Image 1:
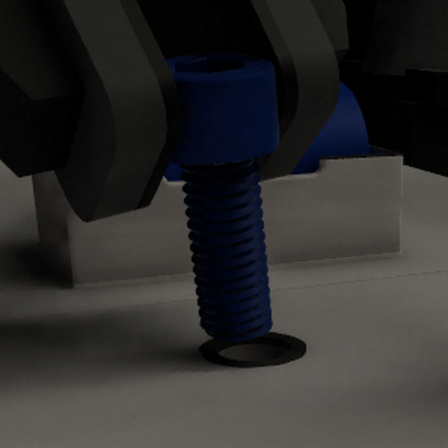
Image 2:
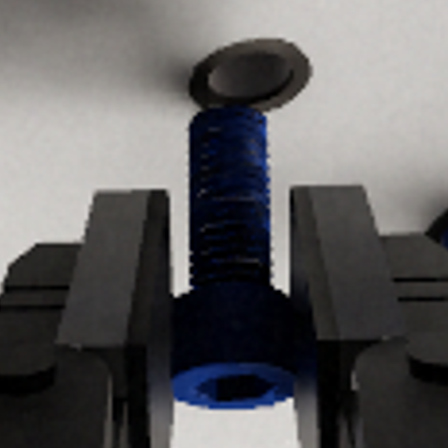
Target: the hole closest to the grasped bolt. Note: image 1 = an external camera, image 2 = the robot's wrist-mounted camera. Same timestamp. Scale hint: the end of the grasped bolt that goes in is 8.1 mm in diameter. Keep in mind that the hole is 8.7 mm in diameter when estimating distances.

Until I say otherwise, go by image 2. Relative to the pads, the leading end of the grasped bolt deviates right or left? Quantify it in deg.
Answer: 0°

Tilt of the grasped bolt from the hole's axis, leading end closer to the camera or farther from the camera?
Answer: Closer

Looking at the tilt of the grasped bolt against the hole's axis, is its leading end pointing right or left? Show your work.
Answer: Leading end at (227, 121)
20 mm back along its center line: (232, 304)
If it were straight, that would be at (258, 292)
The difference has a component of 28.4 px left
At about 10.58 px/mm, that's 28.4 / 10.58 = 2.7 mm
Its rear end leans asin(2.7 / 20) = 8° that way, so its leading end points right
=> Right

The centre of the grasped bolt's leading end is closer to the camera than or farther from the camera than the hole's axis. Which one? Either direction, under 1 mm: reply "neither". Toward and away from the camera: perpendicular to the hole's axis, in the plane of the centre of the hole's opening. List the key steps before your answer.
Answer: Image 2: leading end at (227, 121), hole at (250, 78)
Image 1: leading end at (236, 325), hole at (253, 348)
Let g be the gap along the axis, d the offset away from image 2's camera, and s the offset to the right in image 2
s ≈ -3.1 mm
In image 2 it looks 3.8 mm out along the axis: 0.8 g + 0.6 d + 0.01 s = 3.8
In image 1 it looks 2.7 mm out along the axis: 0.95 g - 0.27 d + 0.19 s = 2.7
Solving: g = 3.8 mm, d = 1.3 mm
=> Farther

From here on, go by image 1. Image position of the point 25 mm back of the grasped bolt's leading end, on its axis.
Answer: (212, 100)

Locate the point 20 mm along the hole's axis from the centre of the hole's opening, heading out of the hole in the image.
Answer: (248, 176)

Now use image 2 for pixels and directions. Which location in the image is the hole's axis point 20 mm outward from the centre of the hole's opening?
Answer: (283, 245)

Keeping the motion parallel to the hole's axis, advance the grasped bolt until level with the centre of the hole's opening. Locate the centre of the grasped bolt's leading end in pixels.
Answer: (222, 91)

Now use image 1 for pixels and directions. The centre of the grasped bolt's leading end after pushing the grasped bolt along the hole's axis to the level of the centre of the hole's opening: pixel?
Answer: (238, 356)
